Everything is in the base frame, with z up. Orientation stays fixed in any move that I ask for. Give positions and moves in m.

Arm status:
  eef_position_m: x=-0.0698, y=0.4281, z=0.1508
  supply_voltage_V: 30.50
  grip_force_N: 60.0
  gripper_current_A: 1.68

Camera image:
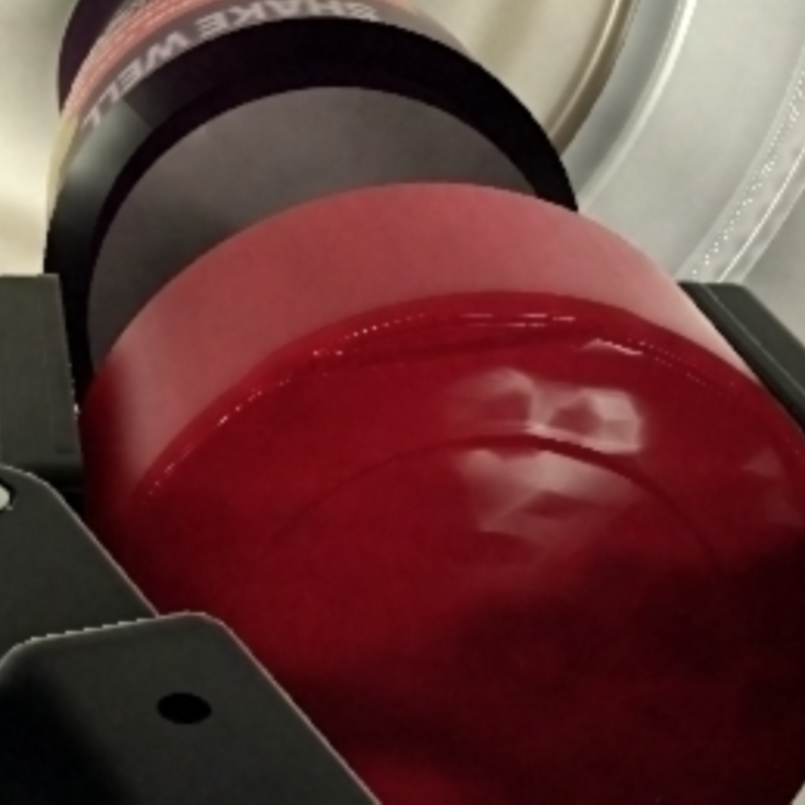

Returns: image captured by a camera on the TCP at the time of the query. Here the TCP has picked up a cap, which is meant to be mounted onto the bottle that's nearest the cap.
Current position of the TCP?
x=-0.0698, y=0.4281, z=0.1508
